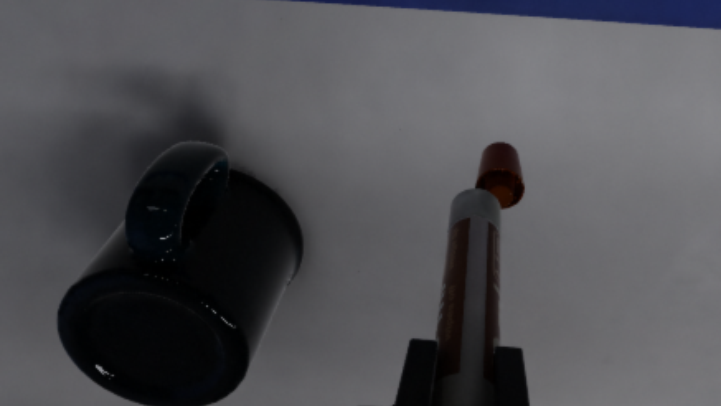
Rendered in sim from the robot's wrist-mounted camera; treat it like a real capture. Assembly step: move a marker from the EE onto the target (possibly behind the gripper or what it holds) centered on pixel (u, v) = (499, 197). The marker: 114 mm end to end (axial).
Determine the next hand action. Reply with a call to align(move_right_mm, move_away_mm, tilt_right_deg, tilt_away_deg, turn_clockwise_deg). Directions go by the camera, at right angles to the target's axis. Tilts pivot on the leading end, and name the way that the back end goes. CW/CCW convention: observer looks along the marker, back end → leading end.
align(8.4, 2.5, 0, 1, 0)
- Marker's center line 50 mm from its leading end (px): (469, 309)
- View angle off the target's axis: 33°
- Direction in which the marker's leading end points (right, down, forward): [0.06, -0.49, 0.87]
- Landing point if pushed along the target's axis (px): (476, 190)
